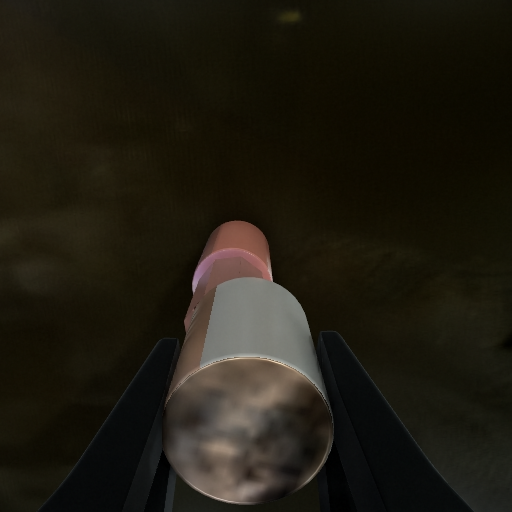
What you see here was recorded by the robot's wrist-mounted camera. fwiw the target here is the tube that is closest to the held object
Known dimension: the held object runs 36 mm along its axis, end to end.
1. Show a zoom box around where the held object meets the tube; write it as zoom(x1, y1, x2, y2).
zoom(130, 220, 410, 500)
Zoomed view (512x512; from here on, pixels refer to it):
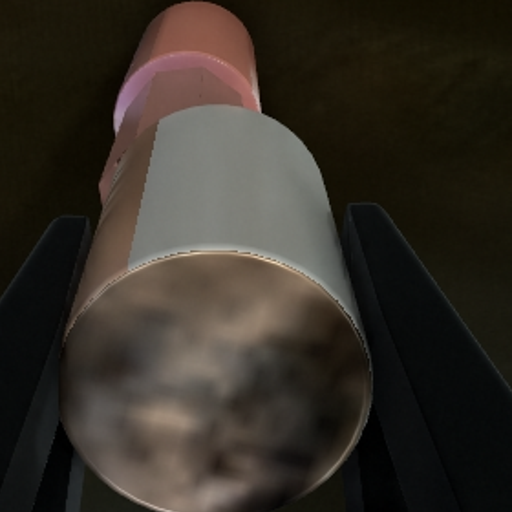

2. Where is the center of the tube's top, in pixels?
(176, 203)

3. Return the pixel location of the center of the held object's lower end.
(217, 204)

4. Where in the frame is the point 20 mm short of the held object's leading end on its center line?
(215, 292)

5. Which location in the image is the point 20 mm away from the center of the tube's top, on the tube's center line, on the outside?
(166, 279)

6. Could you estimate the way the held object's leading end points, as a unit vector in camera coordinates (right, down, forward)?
[-0.01, -0.27, 0.96]

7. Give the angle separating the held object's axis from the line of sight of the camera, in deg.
25 degrees

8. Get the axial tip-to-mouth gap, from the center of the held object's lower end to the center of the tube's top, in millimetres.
9 mm

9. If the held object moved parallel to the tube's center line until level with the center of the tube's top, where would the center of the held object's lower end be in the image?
(218, 175)

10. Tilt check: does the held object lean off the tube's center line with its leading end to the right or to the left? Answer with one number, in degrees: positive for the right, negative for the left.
0

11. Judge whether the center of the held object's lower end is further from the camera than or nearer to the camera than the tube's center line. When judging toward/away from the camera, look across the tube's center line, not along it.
Nearer

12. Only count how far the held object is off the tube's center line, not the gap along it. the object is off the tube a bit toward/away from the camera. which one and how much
toward, 4 mm

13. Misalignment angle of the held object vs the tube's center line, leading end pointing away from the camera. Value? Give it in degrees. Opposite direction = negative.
-1
